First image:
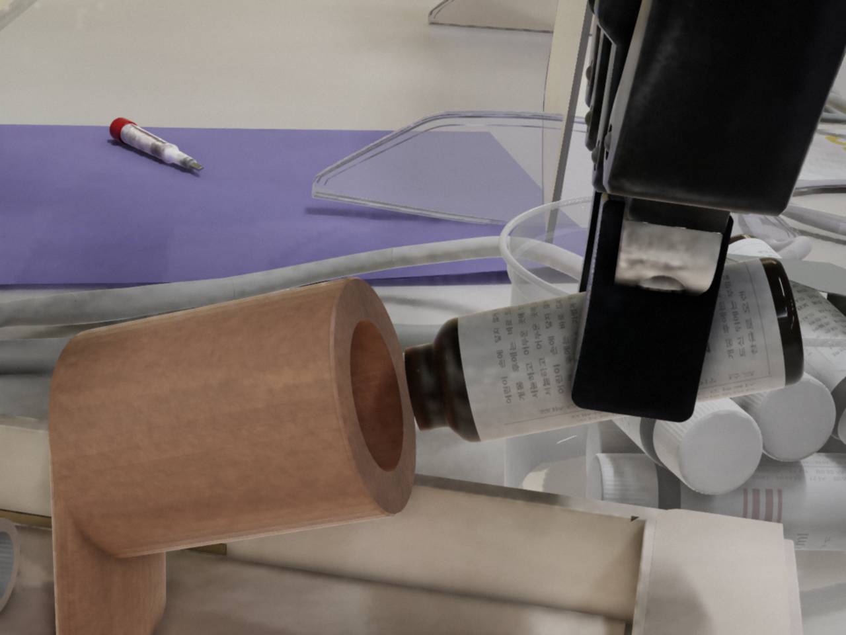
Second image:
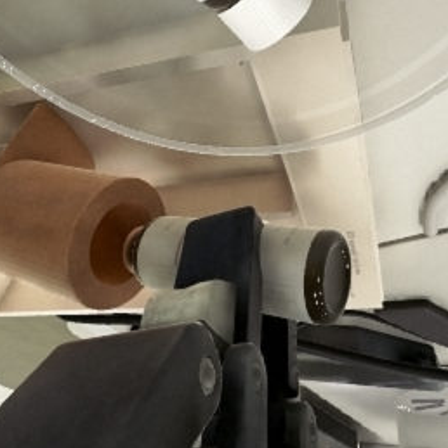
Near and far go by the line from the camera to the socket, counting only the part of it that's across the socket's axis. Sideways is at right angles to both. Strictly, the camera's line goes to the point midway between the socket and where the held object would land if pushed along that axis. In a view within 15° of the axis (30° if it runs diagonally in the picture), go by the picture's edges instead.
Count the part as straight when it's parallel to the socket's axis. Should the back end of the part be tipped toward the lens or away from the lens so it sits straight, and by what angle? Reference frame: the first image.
Toward the lens, 8°

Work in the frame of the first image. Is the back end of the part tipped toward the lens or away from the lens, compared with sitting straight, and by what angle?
Away from the lens, 8°

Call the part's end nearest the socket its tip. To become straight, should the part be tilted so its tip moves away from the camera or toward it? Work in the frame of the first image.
It should be tilted so its tip moves away from the camera.

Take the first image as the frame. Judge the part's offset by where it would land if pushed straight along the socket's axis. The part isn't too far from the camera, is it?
No, it isn't.
